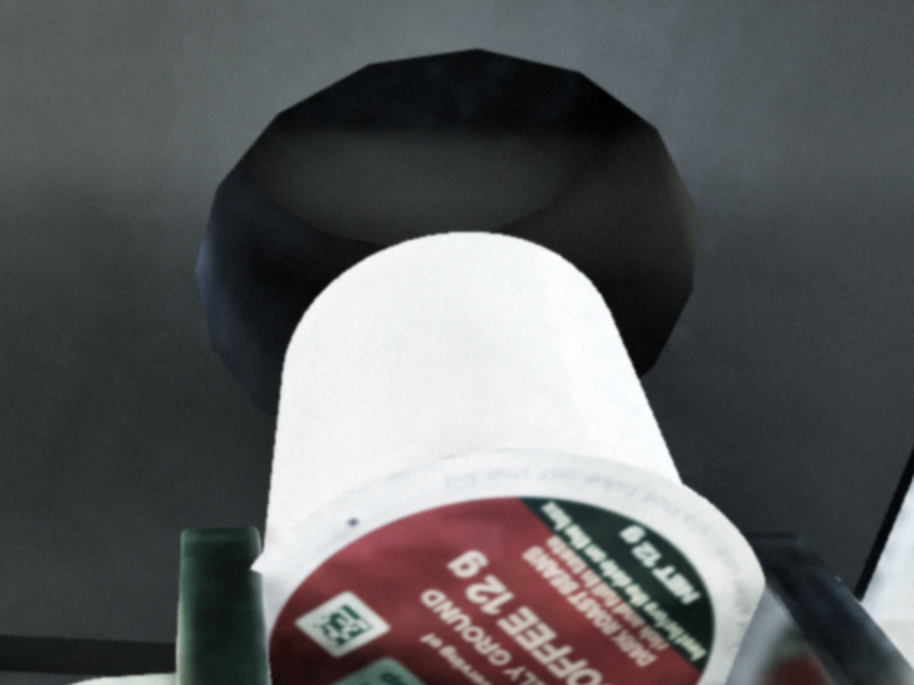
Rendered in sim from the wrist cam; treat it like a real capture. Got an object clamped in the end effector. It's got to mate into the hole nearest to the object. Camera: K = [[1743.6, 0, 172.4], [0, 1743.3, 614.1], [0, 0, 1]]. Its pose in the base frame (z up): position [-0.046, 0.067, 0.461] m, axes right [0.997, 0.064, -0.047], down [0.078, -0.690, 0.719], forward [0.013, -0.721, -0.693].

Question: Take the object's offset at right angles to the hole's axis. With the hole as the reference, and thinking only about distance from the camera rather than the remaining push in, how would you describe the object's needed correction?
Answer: Closer to the camera

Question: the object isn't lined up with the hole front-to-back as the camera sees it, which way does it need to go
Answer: forward, toward the camera
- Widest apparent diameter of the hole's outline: 502 px
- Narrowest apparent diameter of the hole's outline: 408 px
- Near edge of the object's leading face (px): (432, 225)
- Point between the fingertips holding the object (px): (475, 616)
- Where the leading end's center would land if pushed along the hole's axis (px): (440, 307)
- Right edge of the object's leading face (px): (609, 337)

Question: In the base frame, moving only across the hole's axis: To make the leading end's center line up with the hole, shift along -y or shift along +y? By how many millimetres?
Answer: 4.2 mm +y
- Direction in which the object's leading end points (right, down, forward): [0.02, -0.72, 0.69]

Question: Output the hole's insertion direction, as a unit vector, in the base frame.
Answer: [0.00, 0.00, -1.00]
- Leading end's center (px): (446, 360)

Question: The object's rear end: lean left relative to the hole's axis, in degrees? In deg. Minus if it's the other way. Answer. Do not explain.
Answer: -1
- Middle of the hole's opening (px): (443, 277)
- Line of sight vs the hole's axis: 35 degrees

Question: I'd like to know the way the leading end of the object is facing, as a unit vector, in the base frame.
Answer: [-0.02, 0.00, -1.00]
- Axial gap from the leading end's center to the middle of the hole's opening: 9.8 mm
